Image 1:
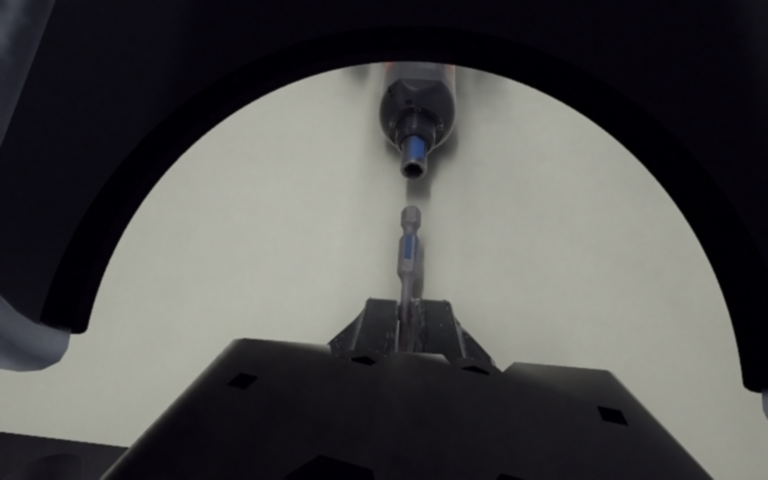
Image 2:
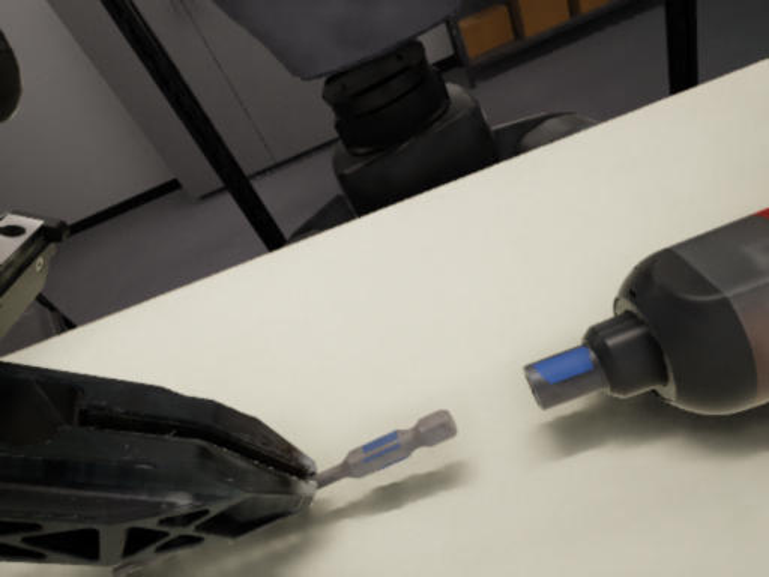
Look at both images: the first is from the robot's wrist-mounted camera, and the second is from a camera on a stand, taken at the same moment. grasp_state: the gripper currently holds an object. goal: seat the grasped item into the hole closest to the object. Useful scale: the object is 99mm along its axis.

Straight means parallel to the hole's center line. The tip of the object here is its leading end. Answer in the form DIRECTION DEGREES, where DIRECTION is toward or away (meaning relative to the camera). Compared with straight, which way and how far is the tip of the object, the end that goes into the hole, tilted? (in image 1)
toward 6

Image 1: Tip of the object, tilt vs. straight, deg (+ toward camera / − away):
6°
